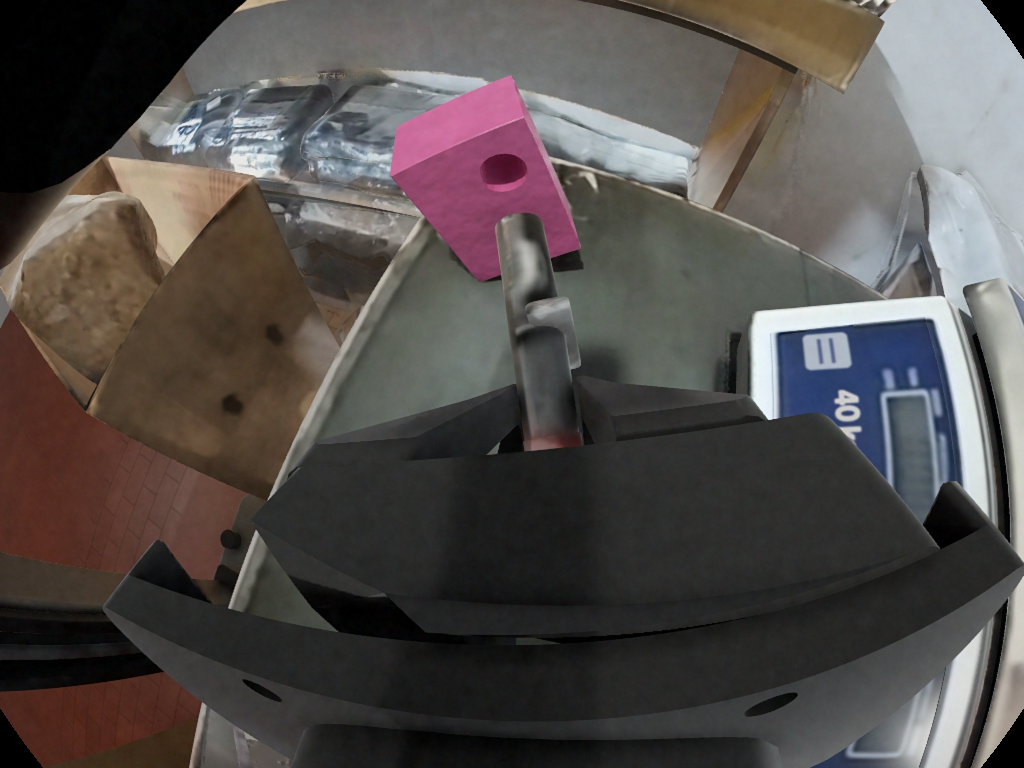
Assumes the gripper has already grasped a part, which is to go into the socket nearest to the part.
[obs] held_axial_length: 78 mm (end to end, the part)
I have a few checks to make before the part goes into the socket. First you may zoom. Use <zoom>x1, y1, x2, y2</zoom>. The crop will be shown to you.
<zoom>340, 130, 690, 480</zoom>
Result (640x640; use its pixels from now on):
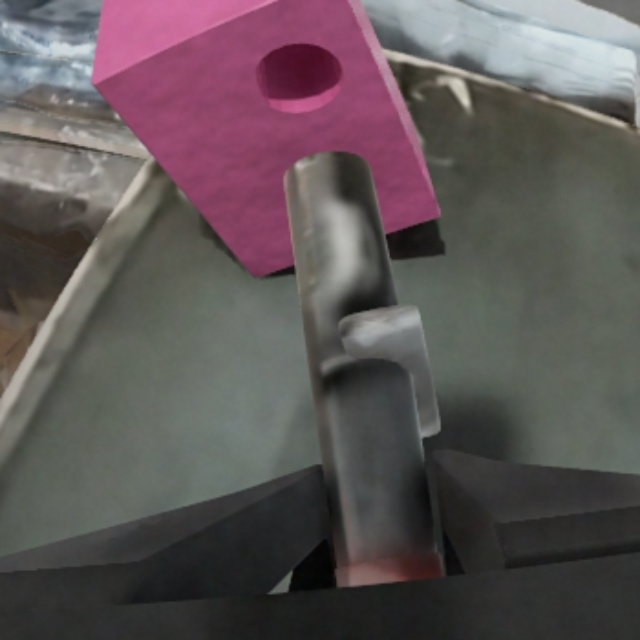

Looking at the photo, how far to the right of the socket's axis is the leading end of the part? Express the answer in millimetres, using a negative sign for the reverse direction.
2

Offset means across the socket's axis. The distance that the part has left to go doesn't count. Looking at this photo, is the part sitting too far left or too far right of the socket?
It's sitting too far right.

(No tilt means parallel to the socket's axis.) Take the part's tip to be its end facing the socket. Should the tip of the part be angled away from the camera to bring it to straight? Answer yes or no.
yes

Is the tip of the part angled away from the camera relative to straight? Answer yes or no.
no
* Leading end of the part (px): (326,175)
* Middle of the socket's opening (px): (298,79)
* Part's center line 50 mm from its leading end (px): (369,437)
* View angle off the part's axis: 55°
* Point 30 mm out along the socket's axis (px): (315,176)
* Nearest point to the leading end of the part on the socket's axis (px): (315,176)
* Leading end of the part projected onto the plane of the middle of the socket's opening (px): (308,78)
